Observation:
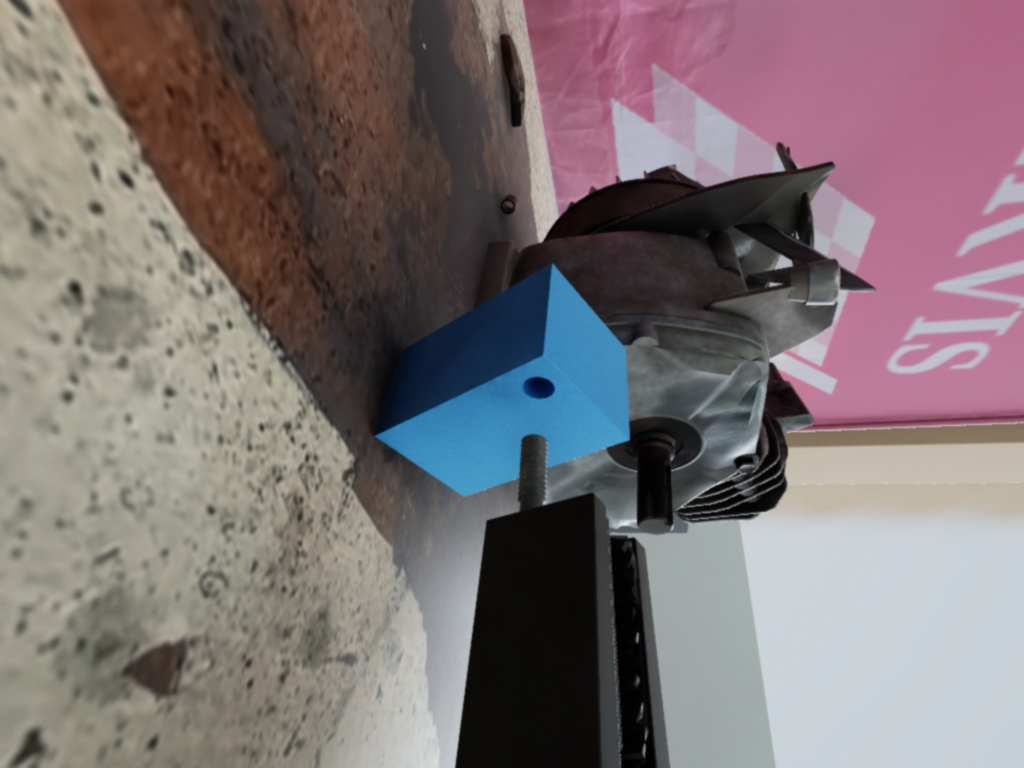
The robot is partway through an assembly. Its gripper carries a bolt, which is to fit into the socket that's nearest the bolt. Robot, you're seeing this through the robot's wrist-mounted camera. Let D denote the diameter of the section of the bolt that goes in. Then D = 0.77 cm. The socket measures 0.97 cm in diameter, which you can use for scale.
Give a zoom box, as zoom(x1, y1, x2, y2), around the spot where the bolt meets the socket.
zoom(420, 360, 630, 570)
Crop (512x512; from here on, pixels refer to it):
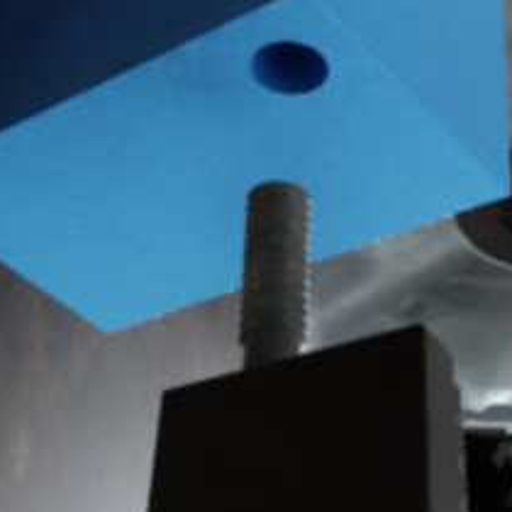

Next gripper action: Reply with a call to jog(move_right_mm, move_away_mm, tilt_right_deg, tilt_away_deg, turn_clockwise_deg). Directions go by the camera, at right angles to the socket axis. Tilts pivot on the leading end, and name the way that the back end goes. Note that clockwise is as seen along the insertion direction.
jog(-0.4, -8.6, -2, 1, 0)

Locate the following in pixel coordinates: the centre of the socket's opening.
(288, 68)

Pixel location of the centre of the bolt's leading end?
(279, 200)

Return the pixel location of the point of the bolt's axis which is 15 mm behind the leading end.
(274, 308)

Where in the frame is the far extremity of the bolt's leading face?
(277, 219)

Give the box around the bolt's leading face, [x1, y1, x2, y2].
[246, 180, 311, 219]

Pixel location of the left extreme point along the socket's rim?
(249, 64)

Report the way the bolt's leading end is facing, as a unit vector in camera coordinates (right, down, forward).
[0.06, -0.74, 0.67]

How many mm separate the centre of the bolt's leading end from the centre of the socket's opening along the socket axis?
13.6 mm

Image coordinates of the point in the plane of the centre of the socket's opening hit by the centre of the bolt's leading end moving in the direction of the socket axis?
(287, 113)
